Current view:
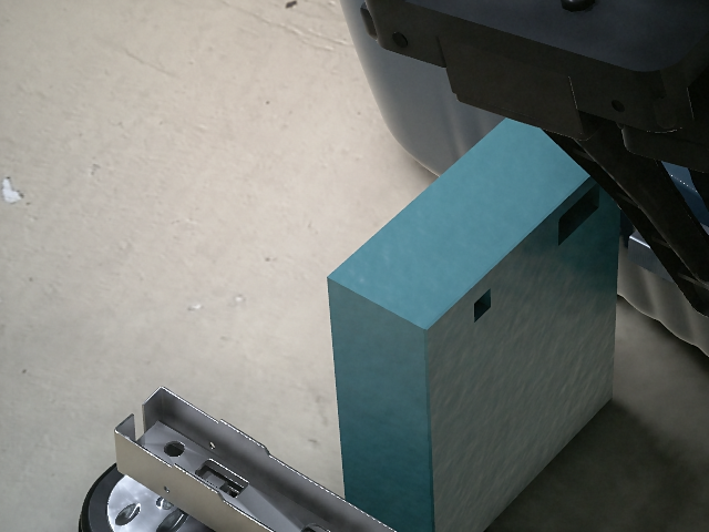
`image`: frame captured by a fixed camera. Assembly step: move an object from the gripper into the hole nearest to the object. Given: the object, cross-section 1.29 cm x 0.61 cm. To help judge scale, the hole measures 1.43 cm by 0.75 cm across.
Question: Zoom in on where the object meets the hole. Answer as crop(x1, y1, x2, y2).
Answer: crop(510, 140, 690, 320)
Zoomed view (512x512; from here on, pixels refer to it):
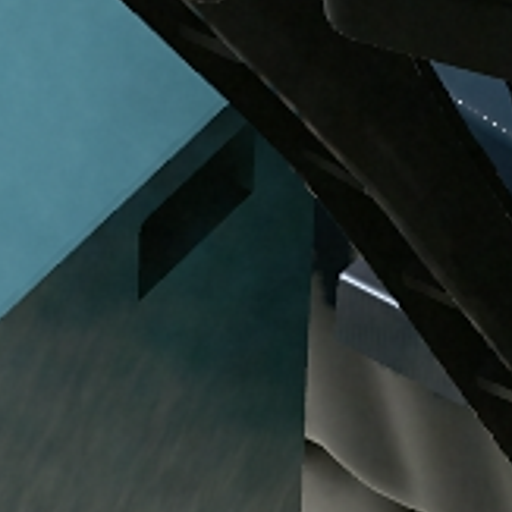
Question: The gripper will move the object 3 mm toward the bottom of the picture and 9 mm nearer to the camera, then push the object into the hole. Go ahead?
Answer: Yes. It's already straight, so go ahead.
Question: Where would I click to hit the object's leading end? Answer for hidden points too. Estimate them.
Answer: (387, 259)
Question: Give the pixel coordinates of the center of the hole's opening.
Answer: (197, 208)
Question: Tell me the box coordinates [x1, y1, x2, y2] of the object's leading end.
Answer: [333, 180, 441, 339]
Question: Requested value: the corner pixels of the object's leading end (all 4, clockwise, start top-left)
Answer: (338, 277), (441, 180), (435, 242), (333, 339)
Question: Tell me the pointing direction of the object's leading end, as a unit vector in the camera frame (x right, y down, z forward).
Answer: [-0.77, -0.43, 0.48]
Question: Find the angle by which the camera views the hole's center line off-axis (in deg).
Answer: 65.8°
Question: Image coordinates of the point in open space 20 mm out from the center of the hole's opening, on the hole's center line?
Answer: (433, 322)
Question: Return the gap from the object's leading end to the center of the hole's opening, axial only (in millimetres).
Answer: 11 mm
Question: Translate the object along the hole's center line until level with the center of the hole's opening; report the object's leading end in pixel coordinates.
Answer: (260, 198)
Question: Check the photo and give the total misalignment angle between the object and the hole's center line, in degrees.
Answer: 1.1°
